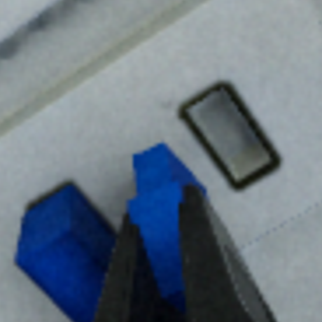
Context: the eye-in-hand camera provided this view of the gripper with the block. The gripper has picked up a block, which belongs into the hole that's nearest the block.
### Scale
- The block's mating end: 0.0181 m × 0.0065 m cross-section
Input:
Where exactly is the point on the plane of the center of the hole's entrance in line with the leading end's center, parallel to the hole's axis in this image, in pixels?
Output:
(166, 152)
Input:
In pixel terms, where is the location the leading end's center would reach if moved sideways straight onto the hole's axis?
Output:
(239, 156)
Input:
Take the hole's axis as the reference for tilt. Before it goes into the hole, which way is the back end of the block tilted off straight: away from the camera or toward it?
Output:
The back end is tilted 23° away from the camera.
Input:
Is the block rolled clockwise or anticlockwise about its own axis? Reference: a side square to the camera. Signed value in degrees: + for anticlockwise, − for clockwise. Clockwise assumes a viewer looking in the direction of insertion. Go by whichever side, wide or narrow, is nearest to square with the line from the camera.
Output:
20
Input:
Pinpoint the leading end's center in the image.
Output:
(170, 172)
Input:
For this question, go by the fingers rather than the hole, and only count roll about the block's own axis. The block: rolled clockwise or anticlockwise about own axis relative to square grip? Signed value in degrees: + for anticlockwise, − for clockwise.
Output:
-1
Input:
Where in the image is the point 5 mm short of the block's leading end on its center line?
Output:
(175, 194)
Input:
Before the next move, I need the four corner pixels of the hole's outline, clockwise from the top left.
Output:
(184, 111), (223, 86), (275, 163), (238, 185)
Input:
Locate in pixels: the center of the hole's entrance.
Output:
(231, 137)
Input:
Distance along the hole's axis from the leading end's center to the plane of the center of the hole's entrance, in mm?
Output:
8 mm
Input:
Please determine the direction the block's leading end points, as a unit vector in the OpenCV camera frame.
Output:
[-0.15, -0.74, 0.65]
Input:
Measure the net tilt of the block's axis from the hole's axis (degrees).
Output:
24 degrees
